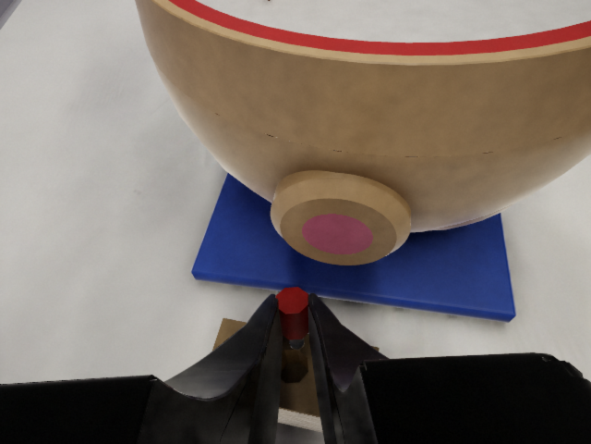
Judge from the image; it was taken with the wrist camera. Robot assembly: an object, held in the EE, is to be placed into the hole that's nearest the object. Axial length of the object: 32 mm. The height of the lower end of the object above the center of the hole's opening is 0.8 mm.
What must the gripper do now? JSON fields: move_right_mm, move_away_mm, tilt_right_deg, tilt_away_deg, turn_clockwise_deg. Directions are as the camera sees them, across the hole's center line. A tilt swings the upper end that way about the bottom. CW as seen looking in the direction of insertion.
{"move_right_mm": -3.7, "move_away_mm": -6.3, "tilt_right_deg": -2, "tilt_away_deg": -13, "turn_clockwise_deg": 0}
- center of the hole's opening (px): (291, 365)
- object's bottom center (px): (297, 348)
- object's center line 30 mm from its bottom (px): (292, 302)
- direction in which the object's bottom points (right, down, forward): [0.07, 0.76, 0.65]
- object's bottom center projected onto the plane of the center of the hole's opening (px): (297, 348)
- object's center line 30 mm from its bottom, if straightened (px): (292, 319)
